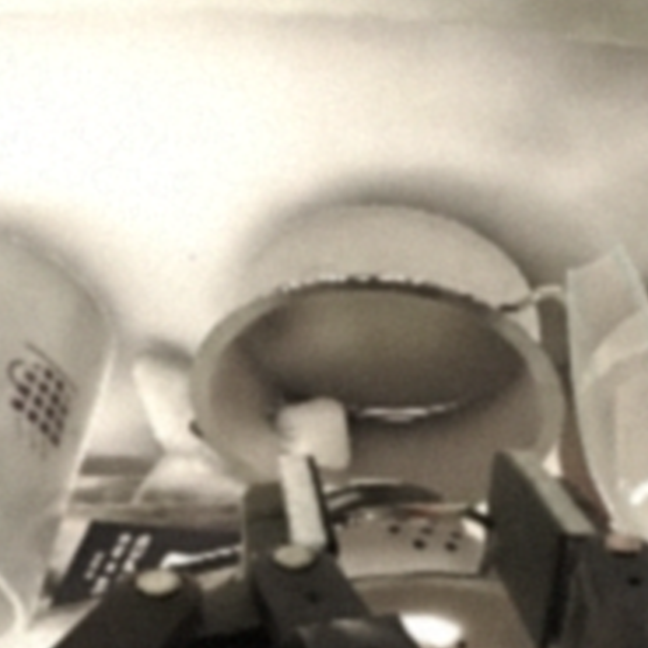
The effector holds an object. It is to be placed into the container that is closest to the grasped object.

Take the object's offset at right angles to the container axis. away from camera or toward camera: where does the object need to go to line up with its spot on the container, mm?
toward camera, 12.9 mm
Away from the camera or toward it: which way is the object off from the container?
away
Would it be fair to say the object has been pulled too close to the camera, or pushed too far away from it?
pushed
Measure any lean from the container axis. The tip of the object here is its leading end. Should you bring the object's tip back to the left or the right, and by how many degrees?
The right, 11°
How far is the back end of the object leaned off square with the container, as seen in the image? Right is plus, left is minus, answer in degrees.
11°
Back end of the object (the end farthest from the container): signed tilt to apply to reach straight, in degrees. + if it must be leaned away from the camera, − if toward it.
3°
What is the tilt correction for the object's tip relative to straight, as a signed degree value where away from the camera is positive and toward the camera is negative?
-3°
